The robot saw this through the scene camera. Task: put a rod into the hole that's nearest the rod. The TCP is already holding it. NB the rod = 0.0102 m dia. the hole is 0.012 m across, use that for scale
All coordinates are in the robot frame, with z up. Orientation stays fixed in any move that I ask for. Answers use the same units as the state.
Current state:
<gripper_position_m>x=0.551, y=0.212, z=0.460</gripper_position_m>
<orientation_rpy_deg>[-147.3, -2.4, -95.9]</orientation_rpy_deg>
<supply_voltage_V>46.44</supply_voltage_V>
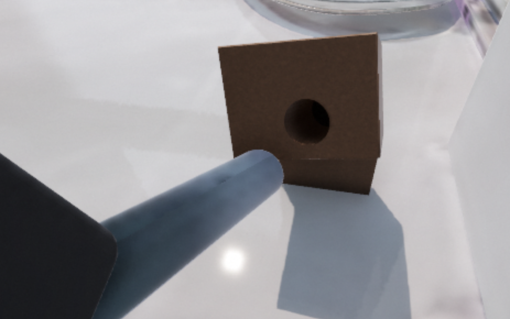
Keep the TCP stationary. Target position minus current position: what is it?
x=0.000, y=0.000, z=0.000
